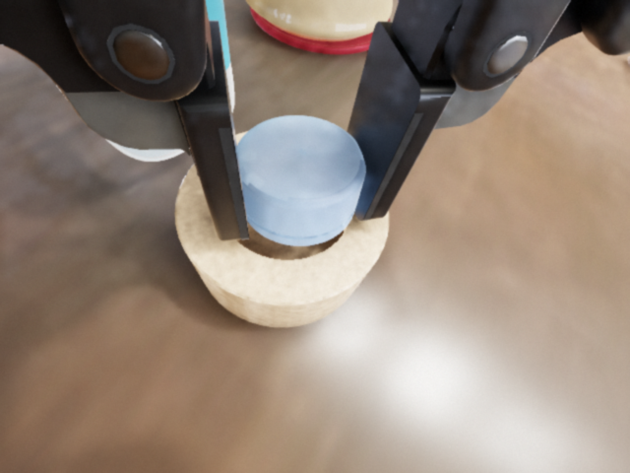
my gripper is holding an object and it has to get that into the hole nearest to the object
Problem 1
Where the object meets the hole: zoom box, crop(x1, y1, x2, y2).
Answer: crop(150, 90, 400, 340)
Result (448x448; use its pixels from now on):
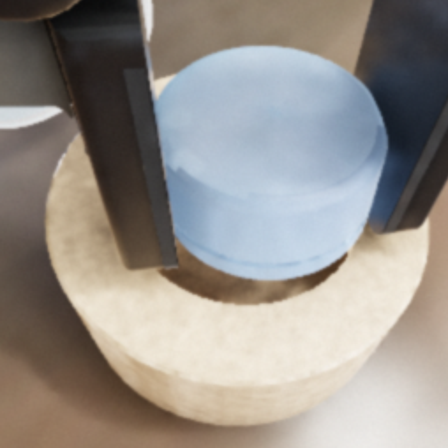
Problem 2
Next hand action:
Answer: Swing the object's rear end 4° nearer to the camera, pivoting on its lower end. Shift the object 3.0 mm to the left. Then slide it straight in.
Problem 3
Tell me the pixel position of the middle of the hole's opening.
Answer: [246, 197]
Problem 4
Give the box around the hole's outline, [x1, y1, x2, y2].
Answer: [125, 111, 360, 304]
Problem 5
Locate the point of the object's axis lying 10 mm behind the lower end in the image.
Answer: [270, 146]
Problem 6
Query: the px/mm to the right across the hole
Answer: 6.5
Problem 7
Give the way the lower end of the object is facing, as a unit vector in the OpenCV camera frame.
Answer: [-0.09, 0.54, 0.83]
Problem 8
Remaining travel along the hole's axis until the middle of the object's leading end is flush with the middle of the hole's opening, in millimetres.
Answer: 2.2 mm
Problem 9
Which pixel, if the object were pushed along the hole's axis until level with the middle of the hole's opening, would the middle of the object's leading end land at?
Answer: [265, 203]
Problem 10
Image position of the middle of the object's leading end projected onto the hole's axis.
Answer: [247, 189]
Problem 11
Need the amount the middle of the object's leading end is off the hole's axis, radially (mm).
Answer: 3.1
